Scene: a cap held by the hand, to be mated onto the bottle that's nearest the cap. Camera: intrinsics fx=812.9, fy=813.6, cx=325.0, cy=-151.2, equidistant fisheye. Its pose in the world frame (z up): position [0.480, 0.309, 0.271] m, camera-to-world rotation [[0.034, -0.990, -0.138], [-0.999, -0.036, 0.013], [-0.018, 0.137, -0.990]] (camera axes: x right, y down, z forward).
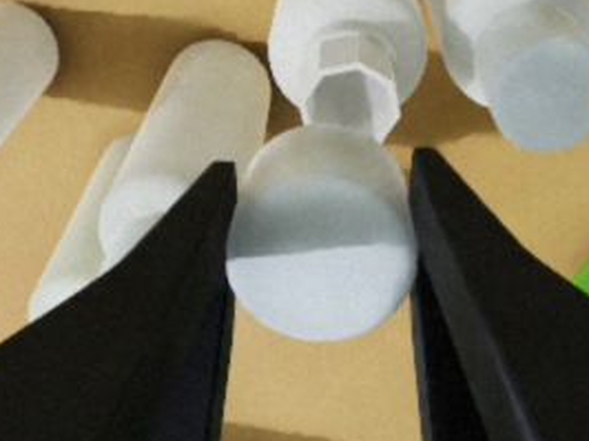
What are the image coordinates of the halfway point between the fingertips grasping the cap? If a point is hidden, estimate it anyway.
[323, 187]
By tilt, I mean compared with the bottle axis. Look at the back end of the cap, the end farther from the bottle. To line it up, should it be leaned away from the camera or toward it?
Away
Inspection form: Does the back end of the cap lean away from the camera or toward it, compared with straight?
The back end leans 10° toward the camera.
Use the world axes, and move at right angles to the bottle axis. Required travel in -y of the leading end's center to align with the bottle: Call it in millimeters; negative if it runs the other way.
4.2
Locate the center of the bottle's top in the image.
[349, 108]
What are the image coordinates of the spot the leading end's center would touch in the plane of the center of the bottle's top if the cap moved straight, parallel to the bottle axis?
[327, 100]
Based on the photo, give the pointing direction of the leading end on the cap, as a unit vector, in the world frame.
[-0.18, 0.00, -0.98]
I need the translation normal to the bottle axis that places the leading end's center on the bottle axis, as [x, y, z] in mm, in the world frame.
[-1.6, -4.2, 0.0]
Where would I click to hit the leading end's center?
[323, 199]
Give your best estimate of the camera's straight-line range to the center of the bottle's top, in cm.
15.9 cm
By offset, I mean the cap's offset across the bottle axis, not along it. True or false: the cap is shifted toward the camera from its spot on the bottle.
True
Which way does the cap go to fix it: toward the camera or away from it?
Away from the camera, 1.7 mm.
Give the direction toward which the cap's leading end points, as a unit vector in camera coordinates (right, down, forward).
[0.01, 0.04, 1.00]
